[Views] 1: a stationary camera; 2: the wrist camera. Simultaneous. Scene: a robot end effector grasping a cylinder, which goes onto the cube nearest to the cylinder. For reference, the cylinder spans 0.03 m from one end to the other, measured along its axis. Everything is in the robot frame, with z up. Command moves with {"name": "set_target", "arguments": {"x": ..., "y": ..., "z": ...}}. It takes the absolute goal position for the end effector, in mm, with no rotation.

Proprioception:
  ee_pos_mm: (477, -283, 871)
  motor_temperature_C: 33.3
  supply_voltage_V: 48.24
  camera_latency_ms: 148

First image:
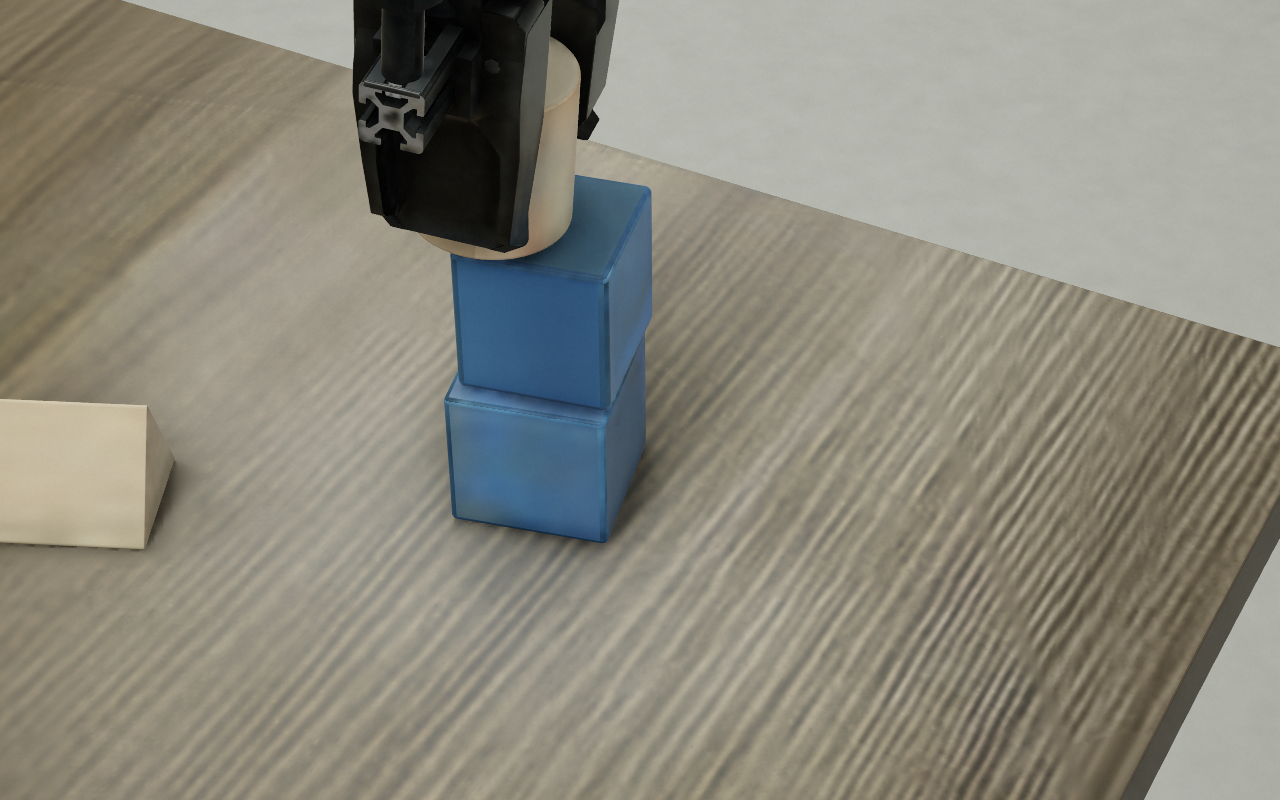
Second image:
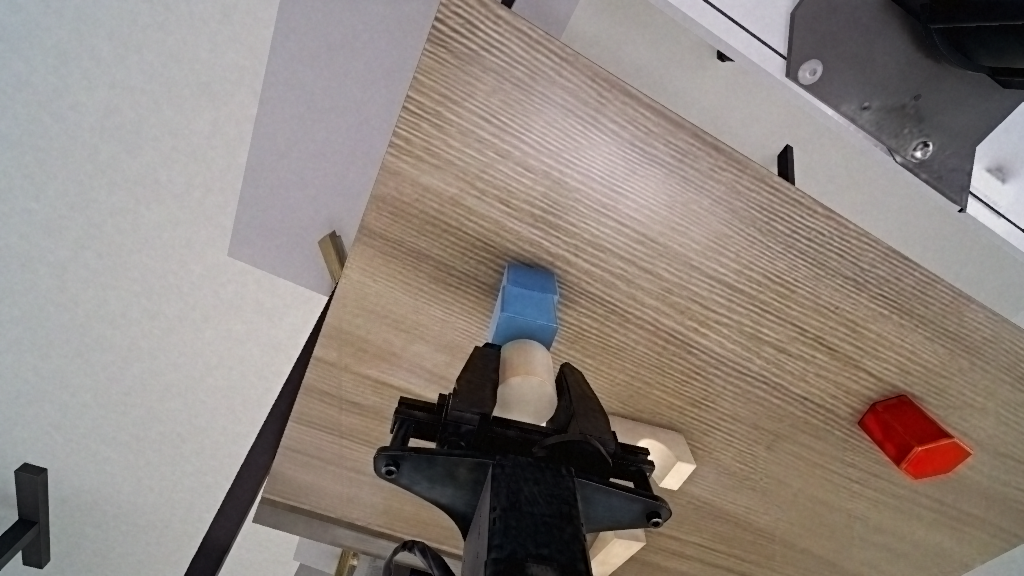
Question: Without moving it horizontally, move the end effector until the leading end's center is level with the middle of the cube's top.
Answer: {"name": "set_target", "arguments": {"x": 477, "y": -283, "z": 869}}

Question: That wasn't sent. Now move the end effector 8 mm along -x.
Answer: {"name": "set_target", "arguments": {"x": 469, "y": -283, "z": 871}}
